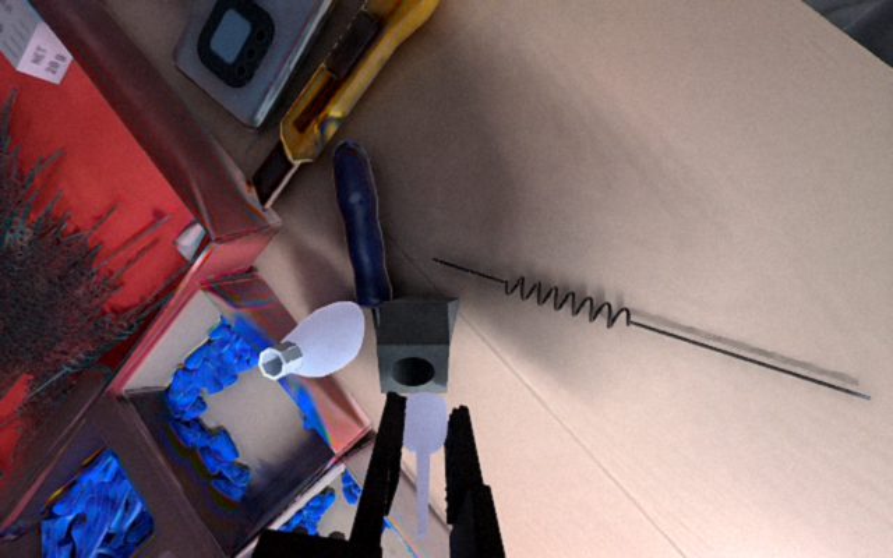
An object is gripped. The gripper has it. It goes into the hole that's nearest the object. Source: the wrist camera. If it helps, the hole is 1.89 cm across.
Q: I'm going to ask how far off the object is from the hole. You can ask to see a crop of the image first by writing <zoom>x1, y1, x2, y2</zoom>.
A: <zoom>220, 228, 550, 558</zoom>
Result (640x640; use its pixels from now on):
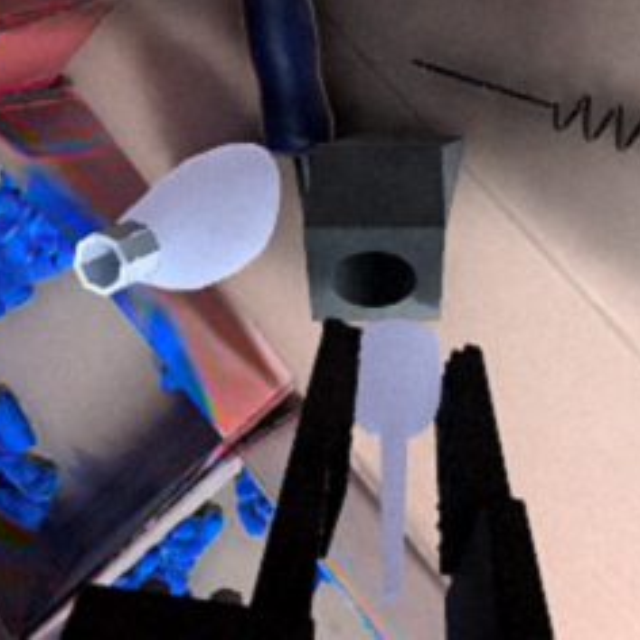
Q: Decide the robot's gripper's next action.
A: Shift the object 0.5 cm left and 0.2 cm farther from the camera. Then push it straight in.
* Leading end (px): (395, 347)
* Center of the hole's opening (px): (373, 280)
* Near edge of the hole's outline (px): (374, 251)
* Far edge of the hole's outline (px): (373, 308)
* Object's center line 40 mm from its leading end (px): (392, 562)
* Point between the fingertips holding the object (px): (395, 364)
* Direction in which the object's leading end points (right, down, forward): [-0.03, -0.58, 0.82]
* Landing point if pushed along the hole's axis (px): (396, 274)
